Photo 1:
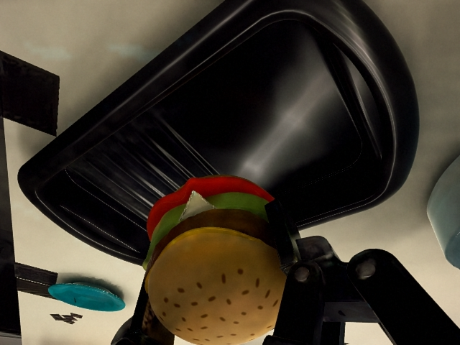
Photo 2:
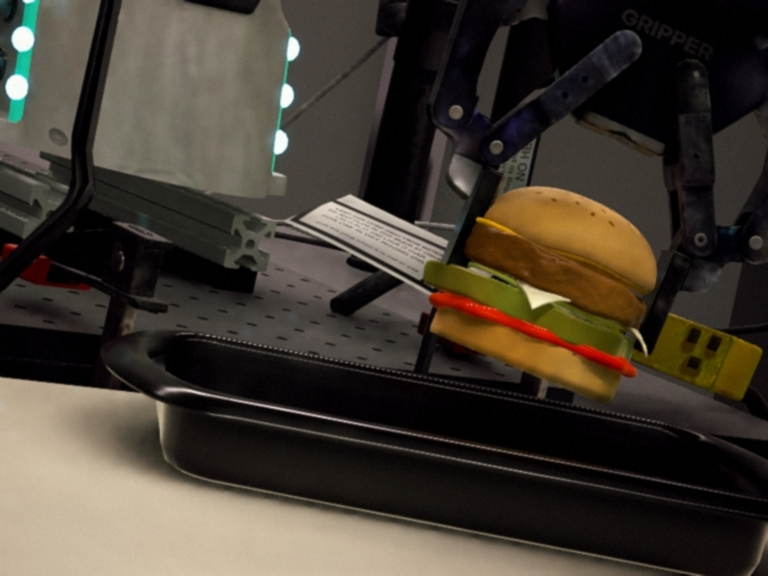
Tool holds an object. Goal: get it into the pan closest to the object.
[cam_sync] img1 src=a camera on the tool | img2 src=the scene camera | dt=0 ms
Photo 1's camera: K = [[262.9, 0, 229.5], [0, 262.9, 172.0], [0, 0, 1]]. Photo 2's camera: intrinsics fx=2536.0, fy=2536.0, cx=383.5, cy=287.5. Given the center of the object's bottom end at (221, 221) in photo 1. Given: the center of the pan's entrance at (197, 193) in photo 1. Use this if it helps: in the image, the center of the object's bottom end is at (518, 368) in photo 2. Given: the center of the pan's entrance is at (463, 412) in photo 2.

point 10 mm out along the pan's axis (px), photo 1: (194, 205)
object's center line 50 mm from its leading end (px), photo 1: (223, 299)
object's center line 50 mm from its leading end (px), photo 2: (573, 237)
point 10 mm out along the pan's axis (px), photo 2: (469, 385)
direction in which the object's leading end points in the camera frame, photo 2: [-0.39, 0.92, -0.01]
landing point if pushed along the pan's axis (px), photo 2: (505, 425)
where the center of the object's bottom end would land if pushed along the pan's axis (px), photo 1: (223, 195)

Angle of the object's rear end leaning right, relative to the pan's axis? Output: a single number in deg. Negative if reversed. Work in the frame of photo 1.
5

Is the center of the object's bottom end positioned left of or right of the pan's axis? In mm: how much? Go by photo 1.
right, 17 mm

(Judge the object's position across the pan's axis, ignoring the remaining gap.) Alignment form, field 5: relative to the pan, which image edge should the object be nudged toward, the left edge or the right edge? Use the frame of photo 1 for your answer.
Left edge

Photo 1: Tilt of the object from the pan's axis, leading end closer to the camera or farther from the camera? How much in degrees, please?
farther, 11°

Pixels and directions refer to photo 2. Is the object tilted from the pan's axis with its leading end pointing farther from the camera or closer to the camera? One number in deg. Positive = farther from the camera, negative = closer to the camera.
-7

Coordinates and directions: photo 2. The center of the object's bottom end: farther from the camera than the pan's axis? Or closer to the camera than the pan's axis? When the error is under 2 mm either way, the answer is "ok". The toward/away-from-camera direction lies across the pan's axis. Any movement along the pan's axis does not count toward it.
closer
